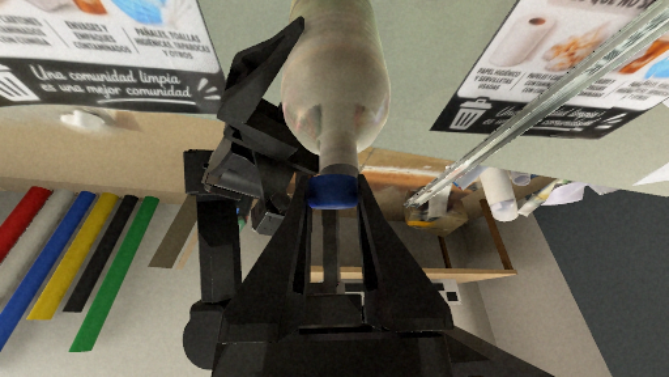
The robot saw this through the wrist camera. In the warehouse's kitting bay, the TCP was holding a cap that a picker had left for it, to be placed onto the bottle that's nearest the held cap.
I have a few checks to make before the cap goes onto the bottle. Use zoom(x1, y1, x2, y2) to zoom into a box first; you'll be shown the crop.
zoom(240, 110, 380, 250)
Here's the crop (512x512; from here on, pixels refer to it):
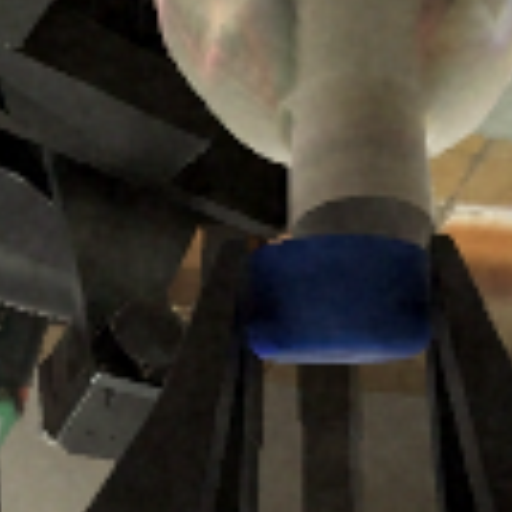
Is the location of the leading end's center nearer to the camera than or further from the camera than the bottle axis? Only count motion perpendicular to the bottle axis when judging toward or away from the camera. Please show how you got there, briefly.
Leading end at (337, 258), bottle at (363, 237)
Gap along the axis ≈ 6.2 mm
Pushed straight on, it lands at (336, 225)
Its miss has a component of 13.2 px nearer to the camera
Scale that way ≈ 3.3 px/mm
Offset = 13.2 / 3.3 = 4.0 mm
Answer: Nearer
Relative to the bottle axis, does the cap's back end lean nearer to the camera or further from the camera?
Further
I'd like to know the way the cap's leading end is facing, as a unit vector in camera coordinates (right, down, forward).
[-0.03, -0.98, 0.21]
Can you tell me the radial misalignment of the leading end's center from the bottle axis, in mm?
5.8 mm
